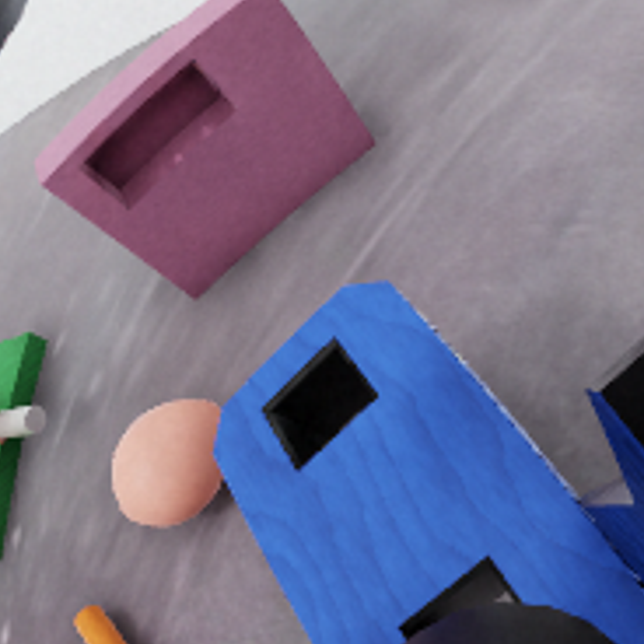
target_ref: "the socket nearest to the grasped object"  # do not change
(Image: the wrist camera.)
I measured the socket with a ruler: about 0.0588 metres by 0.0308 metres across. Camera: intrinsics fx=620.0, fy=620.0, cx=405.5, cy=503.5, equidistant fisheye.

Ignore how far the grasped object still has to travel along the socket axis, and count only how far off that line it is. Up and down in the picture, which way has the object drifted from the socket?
Down

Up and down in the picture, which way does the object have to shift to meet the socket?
Up

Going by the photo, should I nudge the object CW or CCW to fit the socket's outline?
Nudge it 5° CW.

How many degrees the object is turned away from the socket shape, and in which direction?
5° counterclockwise

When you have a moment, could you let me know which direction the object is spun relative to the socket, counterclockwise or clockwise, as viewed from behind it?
Counterclockwise
